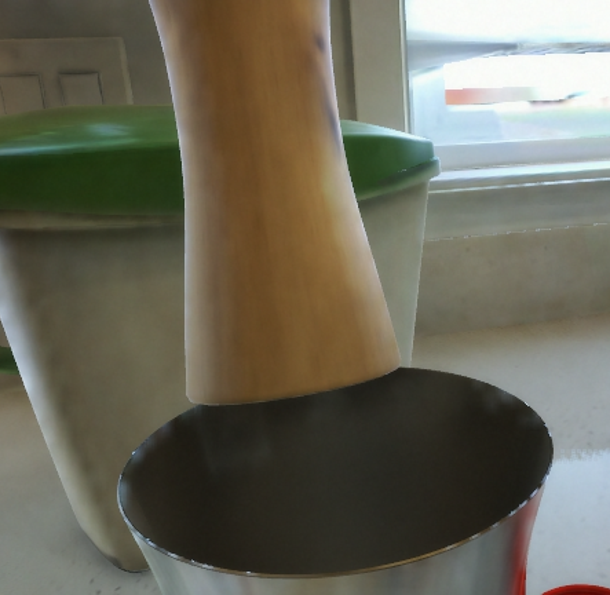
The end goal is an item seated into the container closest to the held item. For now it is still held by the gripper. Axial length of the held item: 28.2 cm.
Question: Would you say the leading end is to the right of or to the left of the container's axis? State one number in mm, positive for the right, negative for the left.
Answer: -7.4
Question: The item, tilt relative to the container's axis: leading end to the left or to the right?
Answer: Right
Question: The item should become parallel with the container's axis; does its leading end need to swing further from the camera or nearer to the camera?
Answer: Further
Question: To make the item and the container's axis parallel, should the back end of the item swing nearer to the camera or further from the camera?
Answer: Nearer
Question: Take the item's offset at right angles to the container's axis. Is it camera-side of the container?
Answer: No.
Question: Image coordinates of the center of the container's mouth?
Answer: (342, 443)
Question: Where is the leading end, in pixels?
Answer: (298, 385)
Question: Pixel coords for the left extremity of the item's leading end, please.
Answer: (191, 403)
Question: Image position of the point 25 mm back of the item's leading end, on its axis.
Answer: (280, 262)
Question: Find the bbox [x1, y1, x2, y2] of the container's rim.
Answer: [124, 371, 547, 577]
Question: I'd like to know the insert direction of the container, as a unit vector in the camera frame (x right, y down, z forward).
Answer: [0.05, 0.97, 0.25]
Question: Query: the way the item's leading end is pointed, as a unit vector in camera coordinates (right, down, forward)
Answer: [0.15, 0.99, 0.02]
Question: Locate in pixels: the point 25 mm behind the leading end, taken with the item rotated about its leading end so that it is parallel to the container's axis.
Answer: (286, 263)
